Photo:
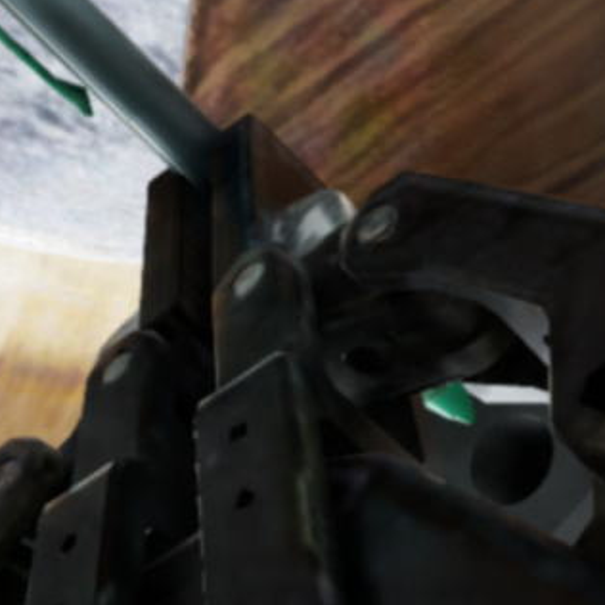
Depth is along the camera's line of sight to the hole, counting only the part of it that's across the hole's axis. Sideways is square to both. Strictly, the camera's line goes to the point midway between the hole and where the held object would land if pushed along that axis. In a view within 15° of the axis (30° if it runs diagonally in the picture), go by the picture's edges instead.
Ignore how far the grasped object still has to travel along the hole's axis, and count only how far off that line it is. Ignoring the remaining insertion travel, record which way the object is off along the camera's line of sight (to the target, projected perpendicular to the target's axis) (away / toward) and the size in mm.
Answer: Away, 9.5 mm
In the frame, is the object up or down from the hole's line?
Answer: It's up from the line in the frame.
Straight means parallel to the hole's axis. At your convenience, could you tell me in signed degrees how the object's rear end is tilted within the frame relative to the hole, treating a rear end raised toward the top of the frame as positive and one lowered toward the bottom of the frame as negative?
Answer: +9°
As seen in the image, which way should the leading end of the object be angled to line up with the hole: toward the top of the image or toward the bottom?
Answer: top
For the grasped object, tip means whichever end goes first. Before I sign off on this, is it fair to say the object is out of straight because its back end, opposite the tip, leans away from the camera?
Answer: Yes
